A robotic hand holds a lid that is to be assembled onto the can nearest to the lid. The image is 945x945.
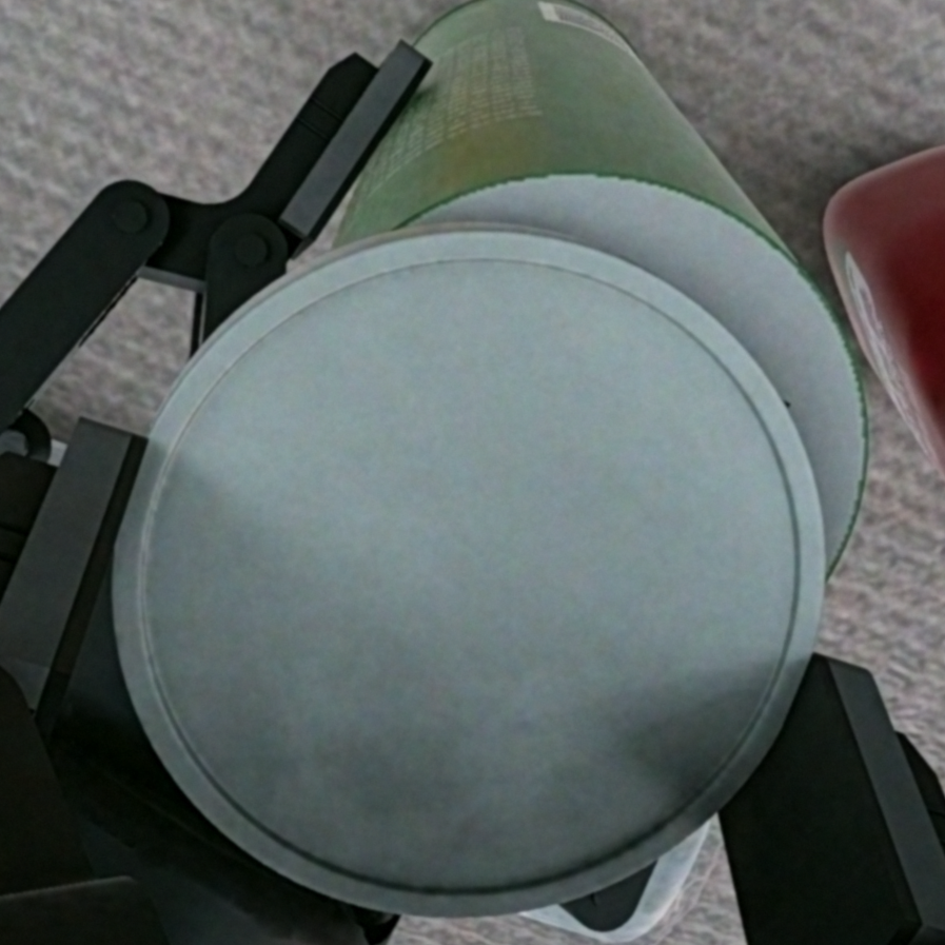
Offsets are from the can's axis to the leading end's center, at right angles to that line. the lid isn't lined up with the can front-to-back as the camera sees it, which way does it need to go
forward, toward the camera
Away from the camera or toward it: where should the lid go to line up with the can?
Toward it
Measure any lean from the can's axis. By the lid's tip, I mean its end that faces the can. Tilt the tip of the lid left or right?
Right
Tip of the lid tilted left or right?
Left
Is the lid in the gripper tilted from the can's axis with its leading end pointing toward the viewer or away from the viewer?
Away
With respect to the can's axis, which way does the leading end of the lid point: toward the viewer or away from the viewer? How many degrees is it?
Away, 8 degrees
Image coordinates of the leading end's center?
(467,562)
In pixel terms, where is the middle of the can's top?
(569,463)
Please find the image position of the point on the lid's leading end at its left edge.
(122,601)
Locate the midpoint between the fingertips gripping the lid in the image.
(451,616)
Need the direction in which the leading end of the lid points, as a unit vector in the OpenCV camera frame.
[-0.10, -0.17, 0.98]
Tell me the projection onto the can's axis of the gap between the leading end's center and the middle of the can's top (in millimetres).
17 mm
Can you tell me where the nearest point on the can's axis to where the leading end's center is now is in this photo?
(580,531)
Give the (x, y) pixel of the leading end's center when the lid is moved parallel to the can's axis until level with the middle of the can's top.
(467,491)
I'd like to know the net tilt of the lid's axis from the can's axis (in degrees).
11 degrees
